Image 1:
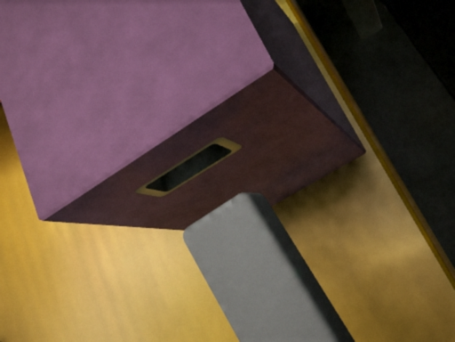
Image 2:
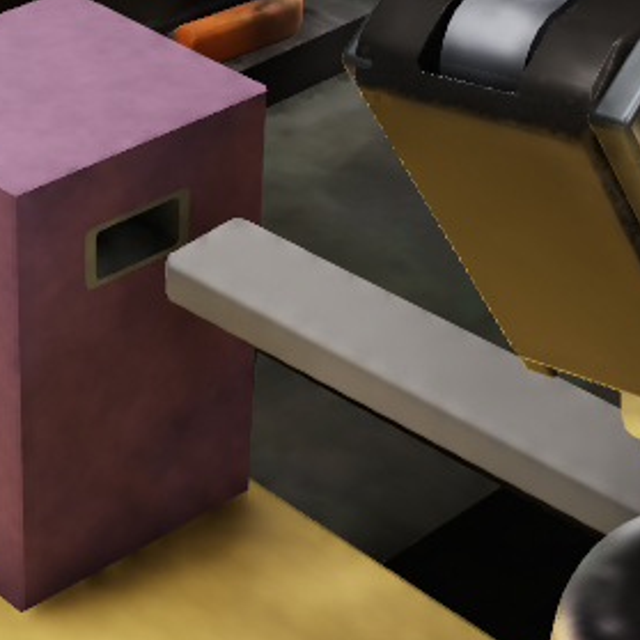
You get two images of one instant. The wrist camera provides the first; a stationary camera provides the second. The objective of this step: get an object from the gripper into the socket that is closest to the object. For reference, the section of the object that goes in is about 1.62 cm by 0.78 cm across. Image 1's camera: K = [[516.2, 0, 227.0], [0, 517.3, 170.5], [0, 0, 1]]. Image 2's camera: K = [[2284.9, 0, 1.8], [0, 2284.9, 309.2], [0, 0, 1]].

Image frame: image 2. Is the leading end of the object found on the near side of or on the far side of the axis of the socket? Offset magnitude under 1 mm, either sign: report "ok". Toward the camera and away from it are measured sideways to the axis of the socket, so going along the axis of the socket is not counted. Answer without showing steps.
Far side
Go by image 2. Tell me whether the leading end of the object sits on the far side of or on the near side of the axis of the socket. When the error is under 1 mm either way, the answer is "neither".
Far side
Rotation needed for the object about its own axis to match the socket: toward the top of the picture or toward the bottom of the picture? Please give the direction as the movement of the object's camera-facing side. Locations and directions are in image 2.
Up
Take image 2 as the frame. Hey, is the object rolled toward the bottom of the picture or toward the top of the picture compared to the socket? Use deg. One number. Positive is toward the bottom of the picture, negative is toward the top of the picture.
+5
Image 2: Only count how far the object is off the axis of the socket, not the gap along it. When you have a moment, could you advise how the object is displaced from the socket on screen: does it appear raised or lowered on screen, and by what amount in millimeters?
Raised, 2 mm
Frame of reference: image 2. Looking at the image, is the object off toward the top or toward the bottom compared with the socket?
It's off toward the top of the image.
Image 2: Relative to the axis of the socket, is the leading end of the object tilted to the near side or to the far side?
Near side
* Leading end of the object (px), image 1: x=217, y=209
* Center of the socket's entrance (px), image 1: x=189, y=169
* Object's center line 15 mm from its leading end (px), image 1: x=258, y=279
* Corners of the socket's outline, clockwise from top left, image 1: x=143, y=187, x=214, y=142, x=233, y=150, x=167, y=192
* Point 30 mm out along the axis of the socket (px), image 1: x=252, y=312
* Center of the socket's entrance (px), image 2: x=138, y=238
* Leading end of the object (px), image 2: x=195, y=254
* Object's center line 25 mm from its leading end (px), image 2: x=324, y=322
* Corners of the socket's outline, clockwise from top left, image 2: x=95, y=232, x=179, y=195, x=178, y=243, x=95, y=281
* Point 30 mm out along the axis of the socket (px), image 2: x=275, y=318
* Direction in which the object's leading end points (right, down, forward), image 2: [-0.70, -0.41, 0.59]
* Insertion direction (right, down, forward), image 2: [-0.62, -0.41, 0.66]
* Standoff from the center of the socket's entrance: 10 mm
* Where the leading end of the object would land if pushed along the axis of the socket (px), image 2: x=149, y=228
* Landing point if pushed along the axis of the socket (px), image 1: x=196, y=162
